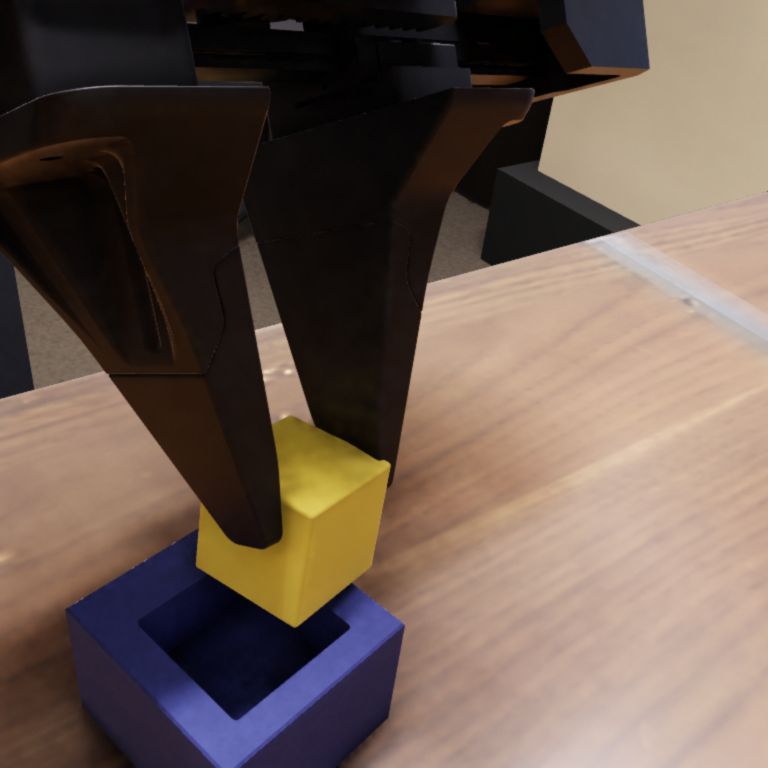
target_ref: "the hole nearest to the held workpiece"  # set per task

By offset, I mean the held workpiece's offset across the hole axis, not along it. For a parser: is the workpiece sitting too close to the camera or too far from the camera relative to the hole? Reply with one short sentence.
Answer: It is too far from the camera.
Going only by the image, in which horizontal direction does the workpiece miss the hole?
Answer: Rightward
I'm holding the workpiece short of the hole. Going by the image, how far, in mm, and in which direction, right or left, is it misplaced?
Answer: 7 mm, right
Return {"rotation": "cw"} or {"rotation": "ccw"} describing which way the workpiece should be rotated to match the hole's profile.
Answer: {"rotation": "cw"}
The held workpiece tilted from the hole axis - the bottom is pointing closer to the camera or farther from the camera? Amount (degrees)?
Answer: Closer, 10°
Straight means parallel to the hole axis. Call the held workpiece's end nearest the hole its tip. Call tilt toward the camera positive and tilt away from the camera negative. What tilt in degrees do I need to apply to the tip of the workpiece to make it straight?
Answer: -10°
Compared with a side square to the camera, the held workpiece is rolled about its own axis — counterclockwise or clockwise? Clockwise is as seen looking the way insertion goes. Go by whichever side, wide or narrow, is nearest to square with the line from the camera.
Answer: Clockwise
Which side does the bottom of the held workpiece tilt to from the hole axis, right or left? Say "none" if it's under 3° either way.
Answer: Left
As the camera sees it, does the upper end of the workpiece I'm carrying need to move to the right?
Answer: No
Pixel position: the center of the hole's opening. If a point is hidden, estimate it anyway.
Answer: (244, 624)
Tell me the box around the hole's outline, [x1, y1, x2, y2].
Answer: [134, 545, 351, 722]
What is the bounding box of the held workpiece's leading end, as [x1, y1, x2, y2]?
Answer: [193, 514, 372, 630]
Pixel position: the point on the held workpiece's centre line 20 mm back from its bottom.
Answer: (297, 480)
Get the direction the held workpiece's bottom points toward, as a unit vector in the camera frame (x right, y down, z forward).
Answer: [-0.16, 0.89, 0.43]
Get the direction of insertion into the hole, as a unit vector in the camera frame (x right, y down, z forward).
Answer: [-0.10, 0.81, 0.58]
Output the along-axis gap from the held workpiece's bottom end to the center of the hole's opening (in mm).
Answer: 3 mm
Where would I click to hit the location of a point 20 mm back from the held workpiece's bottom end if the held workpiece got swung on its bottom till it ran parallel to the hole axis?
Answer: (289, 491)
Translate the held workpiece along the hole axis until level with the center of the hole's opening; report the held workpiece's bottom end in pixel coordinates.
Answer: (284, 577)
